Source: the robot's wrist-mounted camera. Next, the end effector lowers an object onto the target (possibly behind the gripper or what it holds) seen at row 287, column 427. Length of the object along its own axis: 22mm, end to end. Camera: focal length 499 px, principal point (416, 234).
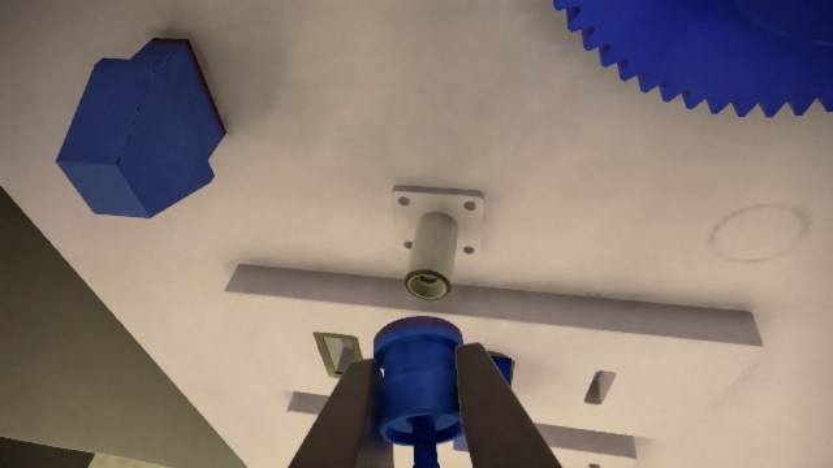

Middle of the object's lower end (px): (417, 338)
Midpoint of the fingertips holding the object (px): (413, 372)
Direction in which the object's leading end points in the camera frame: [-0.06, -0.75, 0.66]
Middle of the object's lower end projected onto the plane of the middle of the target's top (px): (426, 289)
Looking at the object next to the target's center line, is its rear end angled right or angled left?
Right
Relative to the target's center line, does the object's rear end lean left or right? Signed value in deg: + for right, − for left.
+13
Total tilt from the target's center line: 13 degrees
